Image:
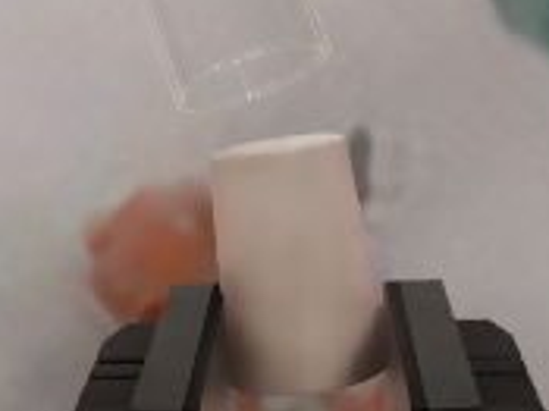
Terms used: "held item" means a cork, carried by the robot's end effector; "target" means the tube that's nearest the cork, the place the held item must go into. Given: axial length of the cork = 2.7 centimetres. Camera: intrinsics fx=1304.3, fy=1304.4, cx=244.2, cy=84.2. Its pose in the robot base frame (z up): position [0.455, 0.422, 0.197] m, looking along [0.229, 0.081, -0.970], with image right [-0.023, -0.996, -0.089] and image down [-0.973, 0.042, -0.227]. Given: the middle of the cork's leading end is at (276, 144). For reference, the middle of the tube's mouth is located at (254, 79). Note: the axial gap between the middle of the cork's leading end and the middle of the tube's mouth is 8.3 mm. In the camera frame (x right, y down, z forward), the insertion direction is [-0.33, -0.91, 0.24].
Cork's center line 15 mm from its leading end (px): (295, 271)
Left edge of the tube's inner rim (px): (184, 104)
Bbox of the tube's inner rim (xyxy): [185, 48, 322, 109]
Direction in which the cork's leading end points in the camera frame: [-0.15, -0.99, -0.06]
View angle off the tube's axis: 76°
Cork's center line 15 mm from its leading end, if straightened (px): (320, 267)
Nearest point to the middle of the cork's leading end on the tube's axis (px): (277, 144)
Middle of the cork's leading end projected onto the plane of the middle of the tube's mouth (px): (252, 79)

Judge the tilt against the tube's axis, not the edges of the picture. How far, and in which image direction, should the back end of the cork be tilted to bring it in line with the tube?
11° to the right

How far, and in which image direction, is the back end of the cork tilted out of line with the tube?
11° to the left

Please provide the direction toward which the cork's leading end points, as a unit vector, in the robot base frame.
[0.95, 0.10, 0.29]

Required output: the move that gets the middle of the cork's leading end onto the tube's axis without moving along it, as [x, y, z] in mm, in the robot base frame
[0.0, -0.1, -0.5]

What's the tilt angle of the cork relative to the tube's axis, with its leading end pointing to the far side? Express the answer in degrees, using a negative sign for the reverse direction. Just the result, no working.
-17

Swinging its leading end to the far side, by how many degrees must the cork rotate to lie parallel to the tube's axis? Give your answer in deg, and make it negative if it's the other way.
17
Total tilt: 21°
